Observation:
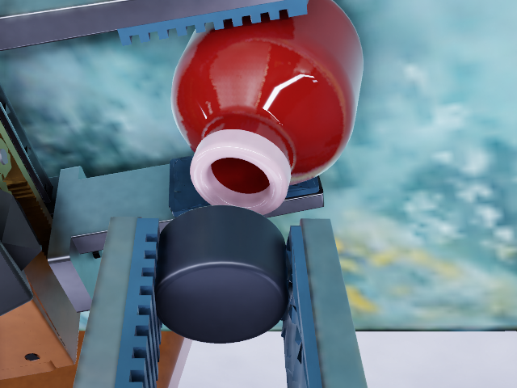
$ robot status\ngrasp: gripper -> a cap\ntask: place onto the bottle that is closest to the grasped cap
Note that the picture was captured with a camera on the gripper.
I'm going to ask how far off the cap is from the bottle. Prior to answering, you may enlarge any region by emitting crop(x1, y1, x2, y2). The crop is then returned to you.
crop(90, 120, 320, 350)
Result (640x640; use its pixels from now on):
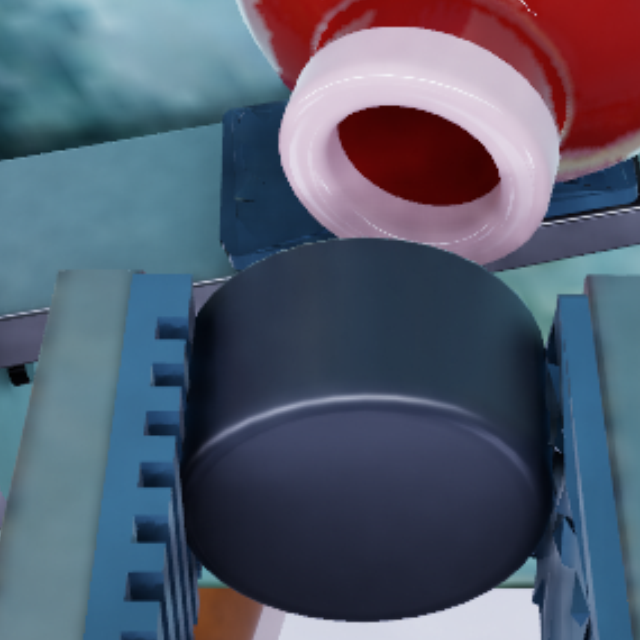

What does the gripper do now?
Tilt the cap's rear end 13 degrees to the left and 7 degrees away from the viewer, pivoting on its leading end. Move the cap 1.2 mm to the left and 1.5 mm toward the viewer. Then push it straight on.
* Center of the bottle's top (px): (408, 179)
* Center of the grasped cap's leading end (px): (365, 364)
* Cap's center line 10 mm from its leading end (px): (365, 474)
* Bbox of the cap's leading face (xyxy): [184, 234, 544, 477]
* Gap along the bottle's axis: 17.0 mm
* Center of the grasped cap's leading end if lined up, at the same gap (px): (353, 347)
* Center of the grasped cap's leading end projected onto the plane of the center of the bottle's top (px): (419, 196)
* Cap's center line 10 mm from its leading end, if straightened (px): (329, 478)
